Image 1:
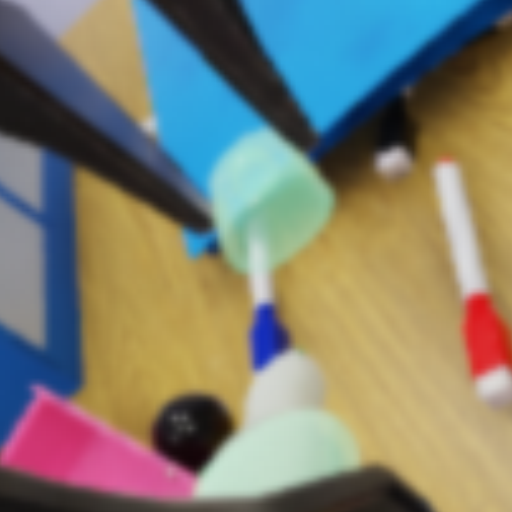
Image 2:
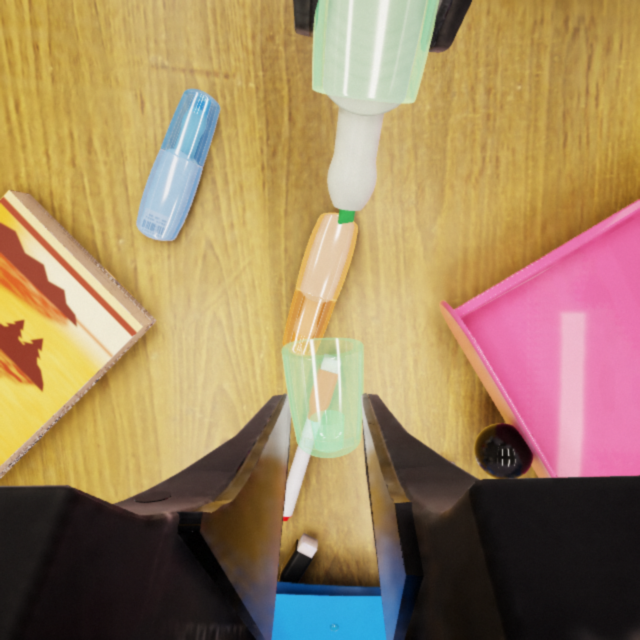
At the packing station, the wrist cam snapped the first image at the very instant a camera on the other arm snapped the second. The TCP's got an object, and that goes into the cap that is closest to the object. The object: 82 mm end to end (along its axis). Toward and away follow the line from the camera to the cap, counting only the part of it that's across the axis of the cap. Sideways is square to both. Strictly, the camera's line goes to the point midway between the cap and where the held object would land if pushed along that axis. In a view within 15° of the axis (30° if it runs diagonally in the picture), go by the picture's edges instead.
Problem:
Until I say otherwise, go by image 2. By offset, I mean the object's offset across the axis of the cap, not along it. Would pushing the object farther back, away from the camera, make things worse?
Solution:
Yes
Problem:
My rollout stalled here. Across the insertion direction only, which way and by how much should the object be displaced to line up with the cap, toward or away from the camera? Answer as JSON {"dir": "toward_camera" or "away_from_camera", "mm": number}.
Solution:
{"dir": "toward_camera", "mm": 2.5}
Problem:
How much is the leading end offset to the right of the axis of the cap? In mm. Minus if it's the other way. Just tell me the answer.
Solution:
+8.5
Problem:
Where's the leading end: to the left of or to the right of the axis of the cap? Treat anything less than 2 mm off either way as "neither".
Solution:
Right
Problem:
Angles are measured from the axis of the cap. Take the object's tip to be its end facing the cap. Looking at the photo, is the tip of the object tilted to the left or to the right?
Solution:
To the left.
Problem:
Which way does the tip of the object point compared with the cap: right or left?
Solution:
Left
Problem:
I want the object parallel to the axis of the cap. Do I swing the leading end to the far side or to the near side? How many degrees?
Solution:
Near side, 13°
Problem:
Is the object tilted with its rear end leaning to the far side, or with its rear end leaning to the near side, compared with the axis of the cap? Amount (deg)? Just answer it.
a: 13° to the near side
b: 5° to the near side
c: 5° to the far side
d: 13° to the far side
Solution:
a
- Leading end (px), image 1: [292, 354]
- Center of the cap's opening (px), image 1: [278, 225]
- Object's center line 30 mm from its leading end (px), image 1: [277, 458]
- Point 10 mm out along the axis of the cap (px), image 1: [288, 246]
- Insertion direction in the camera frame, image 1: [-0.19, -0.45, 0.87]
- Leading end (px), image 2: [345, 224]
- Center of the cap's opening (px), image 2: [322, 347]
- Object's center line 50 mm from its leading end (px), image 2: [375, 14]
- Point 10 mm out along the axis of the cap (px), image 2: [320, 316]
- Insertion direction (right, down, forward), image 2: [0.06, 0.93, 0.36]
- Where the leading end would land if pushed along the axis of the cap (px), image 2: [350, 342]
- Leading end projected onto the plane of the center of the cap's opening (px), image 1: [255, 261]
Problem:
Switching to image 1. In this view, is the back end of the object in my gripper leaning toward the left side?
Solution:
Yes
